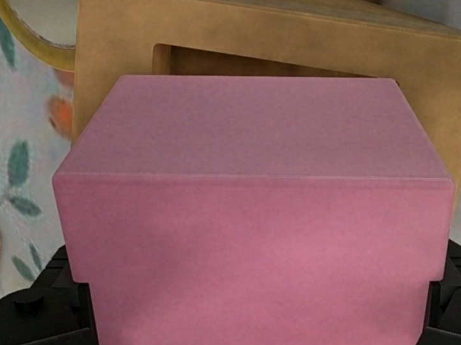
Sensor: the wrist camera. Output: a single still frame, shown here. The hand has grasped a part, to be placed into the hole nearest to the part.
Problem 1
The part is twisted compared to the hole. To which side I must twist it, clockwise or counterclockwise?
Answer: Clockwise
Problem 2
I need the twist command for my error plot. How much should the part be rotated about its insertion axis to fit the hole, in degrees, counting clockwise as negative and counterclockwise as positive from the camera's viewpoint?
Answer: -8°
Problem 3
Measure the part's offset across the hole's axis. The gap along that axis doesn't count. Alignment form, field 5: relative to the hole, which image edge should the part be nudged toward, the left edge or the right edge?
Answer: Right edge
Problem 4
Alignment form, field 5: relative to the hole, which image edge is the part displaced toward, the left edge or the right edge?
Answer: Left edge
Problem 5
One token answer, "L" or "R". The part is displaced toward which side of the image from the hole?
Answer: L
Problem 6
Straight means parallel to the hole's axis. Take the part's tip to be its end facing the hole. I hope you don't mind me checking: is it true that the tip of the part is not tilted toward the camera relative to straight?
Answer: No
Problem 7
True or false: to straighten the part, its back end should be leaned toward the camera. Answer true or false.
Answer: true
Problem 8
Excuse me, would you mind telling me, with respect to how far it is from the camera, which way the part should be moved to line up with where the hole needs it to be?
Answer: Farther from the camera
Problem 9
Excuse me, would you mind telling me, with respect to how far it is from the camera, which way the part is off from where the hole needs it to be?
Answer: Too near the camera
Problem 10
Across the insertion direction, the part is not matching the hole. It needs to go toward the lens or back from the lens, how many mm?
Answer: Back from the lens, 1 mm.
